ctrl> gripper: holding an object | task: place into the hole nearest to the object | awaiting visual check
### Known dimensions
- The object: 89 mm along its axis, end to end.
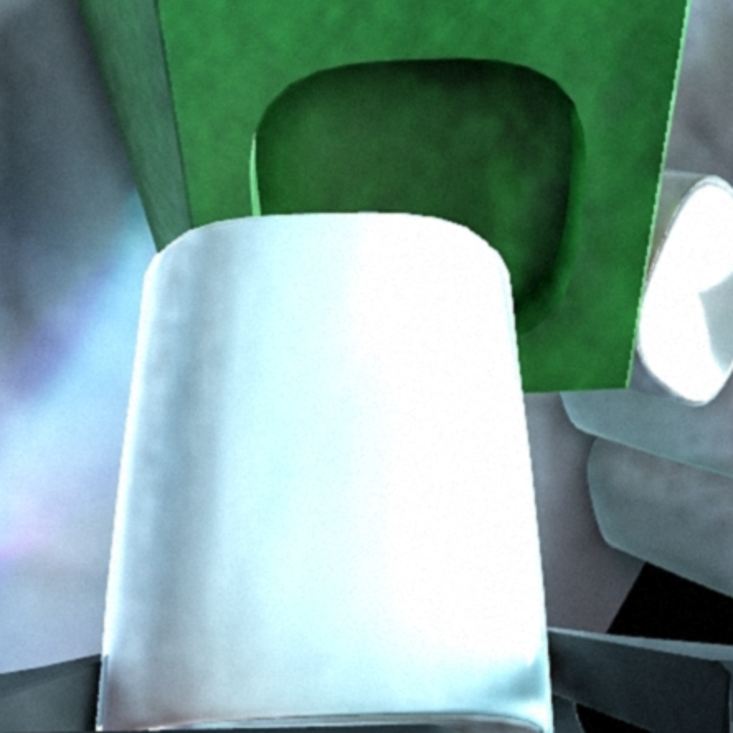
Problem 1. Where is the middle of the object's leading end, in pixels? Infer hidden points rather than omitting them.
(332, 316)
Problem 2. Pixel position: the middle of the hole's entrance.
(419, 220)
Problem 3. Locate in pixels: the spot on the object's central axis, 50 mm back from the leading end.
(332, 536)
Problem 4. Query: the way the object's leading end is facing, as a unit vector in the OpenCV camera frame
[-0.04, -0.84, 0.55]
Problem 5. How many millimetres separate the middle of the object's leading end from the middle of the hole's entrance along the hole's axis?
21.9 mm
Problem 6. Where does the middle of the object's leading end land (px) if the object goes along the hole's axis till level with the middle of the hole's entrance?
(333, 264)
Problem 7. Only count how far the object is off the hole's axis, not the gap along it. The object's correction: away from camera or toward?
Toward the camera.
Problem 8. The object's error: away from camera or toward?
Away from the camera.
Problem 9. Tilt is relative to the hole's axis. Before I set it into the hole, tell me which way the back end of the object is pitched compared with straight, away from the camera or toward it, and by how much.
Away from the camera by 22°
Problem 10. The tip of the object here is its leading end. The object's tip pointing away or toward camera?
toward
